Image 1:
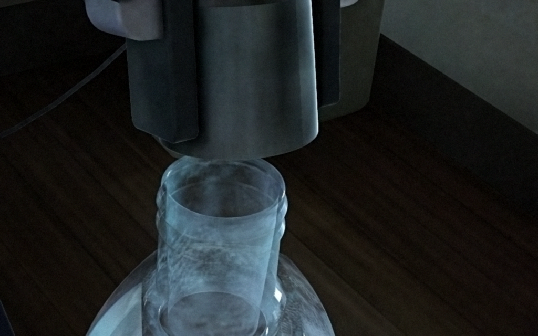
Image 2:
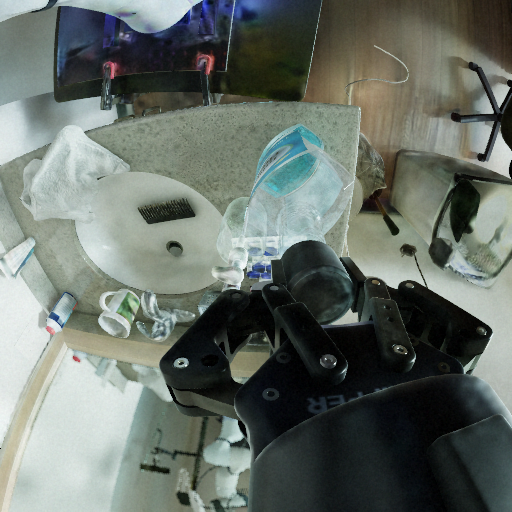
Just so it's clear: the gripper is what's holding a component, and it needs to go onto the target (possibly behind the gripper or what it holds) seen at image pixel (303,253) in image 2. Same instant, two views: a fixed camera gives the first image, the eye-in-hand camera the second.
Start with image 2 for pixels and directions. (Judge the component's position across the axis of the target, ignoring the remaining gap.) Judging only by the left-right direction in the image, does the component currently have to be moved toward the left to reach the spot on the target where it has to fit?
Yes
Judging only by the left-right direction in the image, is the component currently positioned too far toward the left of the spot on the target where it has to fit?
No
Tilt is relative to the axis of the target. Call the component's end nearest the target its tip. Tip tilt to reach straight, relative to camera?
15° toward the camera.
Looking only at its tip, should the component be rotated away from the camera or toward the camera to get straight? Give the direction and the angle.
Toward the camera, 15°
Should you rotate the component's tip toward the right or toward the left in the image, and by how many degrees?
Toward the right, 6°
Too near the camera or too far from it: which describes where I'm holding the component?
Too far from it.
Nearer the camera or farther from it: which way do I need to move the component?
Nearer the camera.
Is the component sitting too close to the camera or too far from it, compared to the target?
Too far
